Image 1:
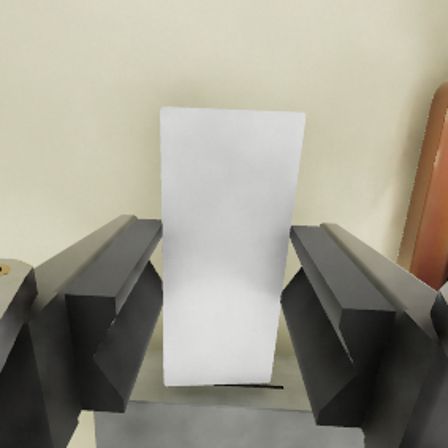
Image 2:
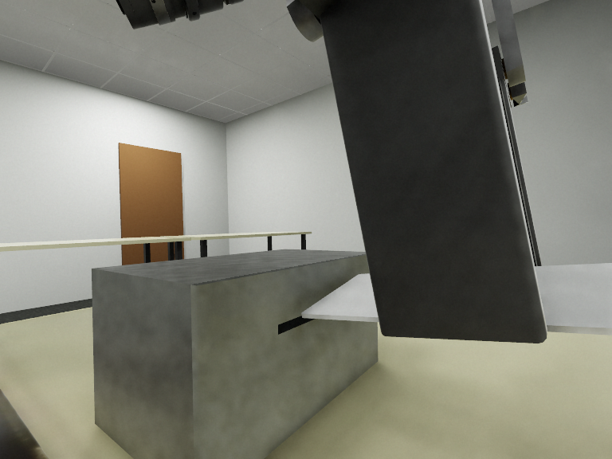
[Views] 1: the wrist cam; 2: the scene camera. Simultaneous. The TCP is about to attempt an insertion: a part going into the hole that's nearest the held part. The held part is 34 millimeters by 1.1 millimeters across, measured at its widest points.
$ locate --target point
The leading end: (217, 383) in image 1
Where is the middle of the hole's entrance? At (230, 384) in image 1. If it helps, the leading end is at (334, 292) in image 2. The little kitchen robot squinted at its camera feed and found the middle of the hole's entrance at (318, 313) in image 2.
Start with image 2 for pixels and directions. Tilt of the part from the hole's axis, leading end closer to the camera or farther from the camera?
farther
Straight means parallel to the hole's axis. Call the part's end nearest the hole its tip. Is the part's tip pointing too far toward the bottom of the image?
Yes
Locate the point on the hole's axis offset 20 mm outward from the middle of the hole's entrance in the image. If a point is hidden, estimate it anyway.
(383, 325)
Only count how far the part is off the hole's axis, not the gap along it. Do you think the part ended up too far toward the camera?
No
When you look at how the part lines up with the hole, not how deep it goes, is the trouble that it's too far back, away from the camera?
Yes
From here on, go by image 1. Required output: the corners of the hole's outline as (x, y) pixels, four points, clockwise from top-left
(177, 380), (282, 385), (283, 389), (176, 383)
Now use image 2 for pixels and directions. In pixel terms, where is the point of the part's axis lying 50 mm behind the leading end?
(543, 291)
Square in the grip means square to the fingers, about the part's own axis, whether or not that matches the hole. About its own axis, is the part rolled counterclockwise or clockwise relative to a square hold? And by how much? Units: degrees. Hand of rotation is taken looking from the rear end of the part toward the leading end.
counterclockwise, 10°
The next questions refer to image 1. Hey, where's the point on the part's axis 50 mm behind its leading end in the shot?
(227, 219)
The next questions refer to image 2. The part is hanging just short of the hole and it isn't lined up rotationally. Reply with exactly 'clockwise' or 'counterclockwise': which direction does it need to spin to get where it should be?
clockwise
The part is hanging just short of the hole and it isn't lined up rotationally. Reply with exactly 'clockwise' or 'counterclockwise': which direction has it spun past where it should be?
counterclockwise
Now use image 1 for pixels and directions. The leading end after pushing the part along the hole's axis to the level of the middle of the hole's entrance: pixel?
(217, 391)
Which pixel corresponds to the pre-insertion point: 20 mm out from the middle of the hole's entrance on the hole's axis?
(233, 327)
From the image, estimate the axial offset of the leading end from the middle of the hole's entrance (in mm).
3 mm
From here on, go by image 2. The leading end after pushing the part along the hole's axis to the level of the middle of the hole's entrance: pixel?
(326, 291)
